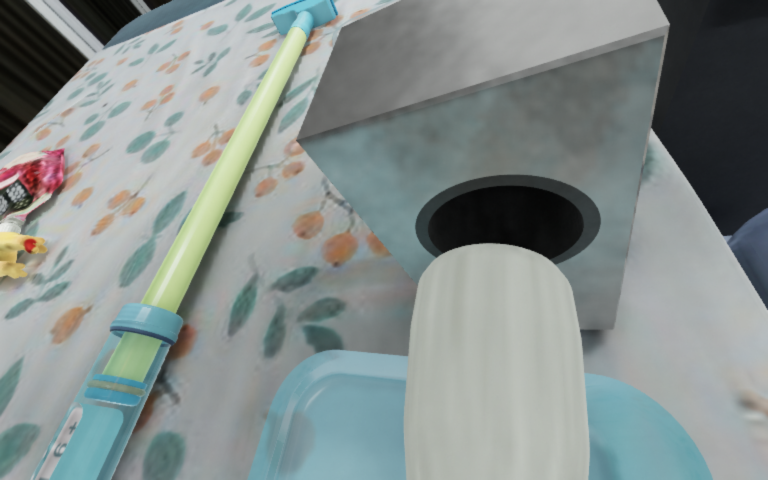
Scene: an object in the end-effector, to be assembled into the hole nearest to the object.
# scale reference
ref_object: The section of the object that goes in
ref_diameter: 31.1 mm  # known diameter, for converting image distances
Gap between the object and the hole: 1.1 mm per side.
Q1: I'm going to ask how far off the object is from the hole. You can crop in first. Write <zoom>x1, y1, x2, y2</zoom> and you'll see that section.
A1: <zoom>290, 30, 740, 480</zoom>
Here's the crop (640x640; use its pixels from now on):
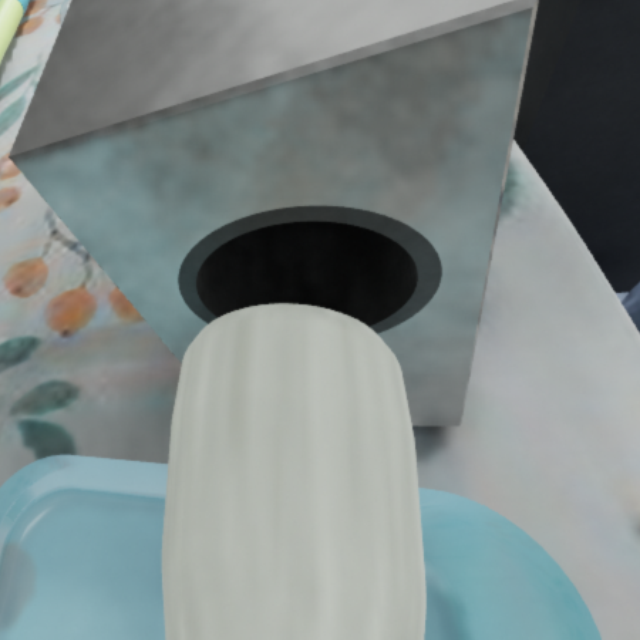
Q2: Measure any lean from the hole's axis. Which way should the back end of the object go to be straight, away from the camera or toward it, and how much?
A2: Away from the camera, 3 degrees.
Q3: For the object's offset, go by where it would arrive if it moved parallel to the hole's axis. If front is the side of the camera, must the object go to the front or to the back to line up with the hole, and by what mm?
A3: To the front, 0.8 mm.
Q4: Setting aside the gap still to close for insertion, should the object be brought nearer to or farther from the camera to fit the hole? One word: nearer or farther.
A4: nearer
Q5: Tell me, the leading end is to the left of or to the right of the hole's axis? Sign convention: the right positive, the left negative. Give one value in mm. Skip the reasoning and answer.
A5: -2.4
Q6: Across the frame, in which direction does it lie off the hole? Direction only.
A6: left
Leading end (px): (285, 351)
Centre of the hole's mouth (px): (299, 290)
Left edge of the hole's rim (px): (197, 292)
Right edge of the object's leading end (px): (386, 353)
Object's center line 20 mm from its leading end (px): (284, 485)
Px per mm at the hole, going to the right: 6.6
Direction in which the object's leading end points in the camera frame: [0.18, -0.81, 0.56]
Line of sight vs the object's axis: 60°
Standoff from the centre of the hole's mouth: 10.7 mm
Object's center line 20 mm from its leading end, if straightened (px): (286, 488)
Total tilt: 4°
